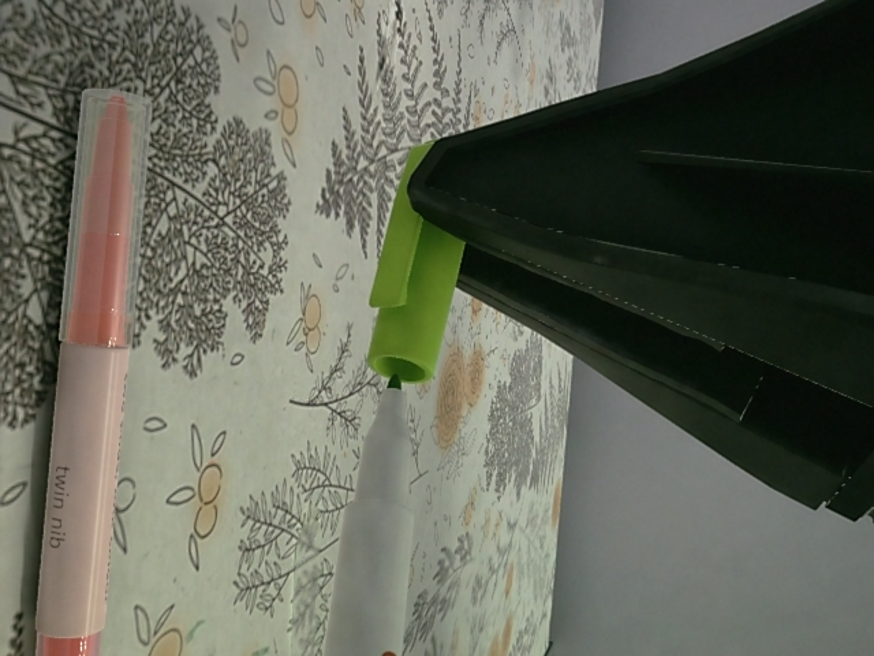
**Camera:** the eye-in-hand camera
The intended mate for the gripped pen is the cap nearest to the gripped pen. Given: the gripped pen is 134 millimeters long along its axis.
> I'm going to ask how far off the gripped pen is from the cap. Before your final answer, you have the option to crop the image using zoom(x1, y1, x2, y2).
zoom(240, 300, 510, 570)
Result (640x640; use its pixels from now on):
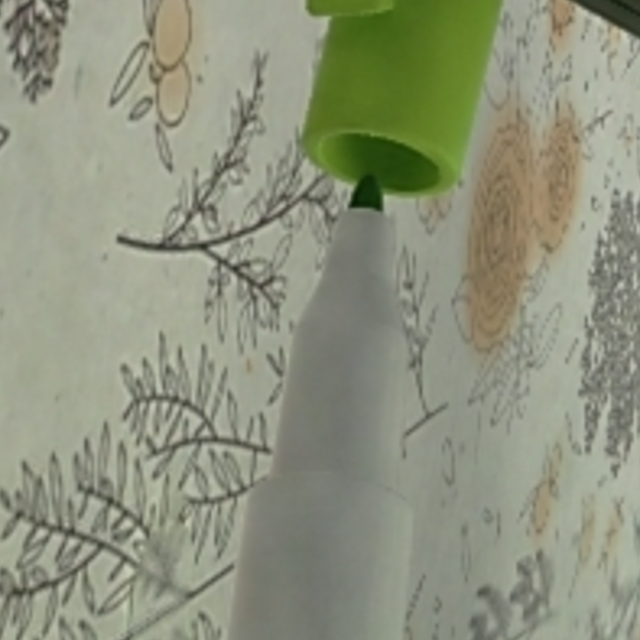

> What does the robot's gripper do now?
Tilt the gripped pen's tail end 6.2° left and 10.2° farther from the camera, pivoting on its leading end. Move the gripped pen 1.5 mm farther from the camera. Then push it straight in.
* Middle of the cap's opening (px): (379, 161)
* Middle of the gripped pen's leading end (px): (370, 174)
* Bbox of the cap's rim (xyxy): [319, 134, 440, 188]
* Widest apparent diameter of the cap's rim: 124 px
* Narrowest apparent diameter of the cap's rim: 47 px
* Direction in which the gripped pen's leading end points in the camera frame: [0.08, -0.82, 0.57]
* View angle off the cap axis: 68.1°
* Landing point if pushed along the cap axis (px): (375, 152)
